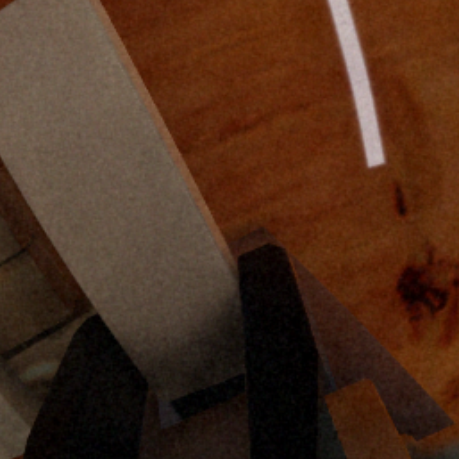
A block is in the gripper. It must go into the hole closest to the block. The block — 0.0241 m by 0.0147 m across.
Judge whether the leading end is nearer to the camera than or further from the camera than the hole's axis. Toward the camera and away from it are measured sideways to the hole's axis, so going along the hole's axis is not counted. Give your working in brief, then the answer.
Leading end at (216, 361), hole at (209, 382)
Gap along the axis ≈ 5.7 mm
Pushed straight in, it lands at (227, 380)
Its miss has a component of 7.5 px nearer to the camera
Scale that way ≈ 2.79 px/mm
Offset = 7.5 / 2.79 = 2.7 mm
=> Nearer

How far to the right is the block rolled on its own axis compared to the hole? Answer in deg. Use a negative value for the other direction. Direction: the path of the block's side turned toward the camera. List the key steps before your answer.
Across its leading end, its midline runs from (164, 382) to (270, 339)
Matched to the hole, that would run from (165, 386) to (268, 334)
So it's rolled about 8° to the left
=> -8

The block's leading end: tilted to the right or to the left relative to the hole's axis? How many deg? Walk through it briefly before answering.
Leading end at (216, 361)
50 mm back along its center line: (86, 138)
If it were straight, that would be at (90, 136)
The difference has a component of 4.2 px to the left
At about 6.03 px/mm, that's 4.2 / 6.03 = 0.7 mm
Its rear end leans asin(0.7 / 50) = 1° that way, so its leading end points to the right
=> Right, 1 degree
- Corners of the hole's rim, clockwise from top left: (156, 384), (253, 338), (272, 377), (161, 430)
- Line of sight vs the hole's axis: 53 degrees
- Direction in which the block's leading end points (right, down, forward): [0.43, 0.82, 0.38]
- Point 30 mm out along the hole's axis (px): (141, 269)
